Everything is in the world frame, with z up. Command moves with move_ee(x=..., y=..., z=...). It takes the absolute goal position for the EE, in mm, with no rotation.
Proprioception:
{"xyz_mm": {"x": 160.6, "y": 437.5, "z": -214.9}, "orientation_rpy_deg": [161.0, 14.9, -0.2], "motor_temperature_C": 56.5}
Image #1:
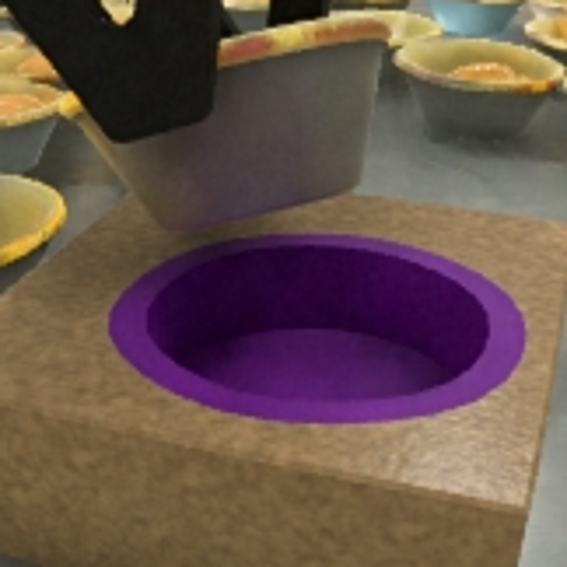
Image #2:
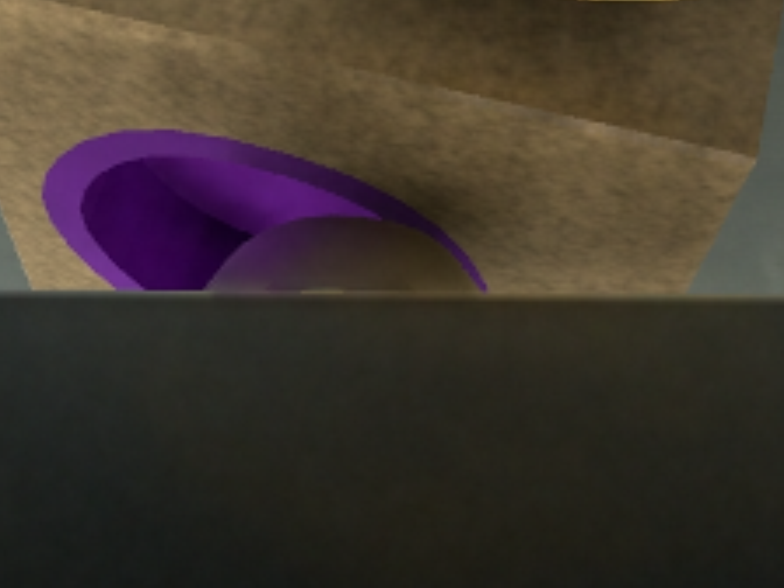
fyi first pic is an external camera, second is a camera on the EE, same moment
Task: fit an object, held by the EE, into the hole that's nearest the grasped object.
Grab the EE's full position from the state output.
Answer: {"x": 160.6, "y": 437.5, "z": -214.9}
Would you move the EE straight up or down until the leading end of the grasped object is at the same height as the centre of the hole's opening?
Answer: move_ee(x=160.6, y=437.5, z=-224.0)
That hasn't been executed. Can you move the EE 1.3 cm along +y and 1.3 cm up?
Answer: move_ee(x=160.6, y=450.5, z=-201.9)
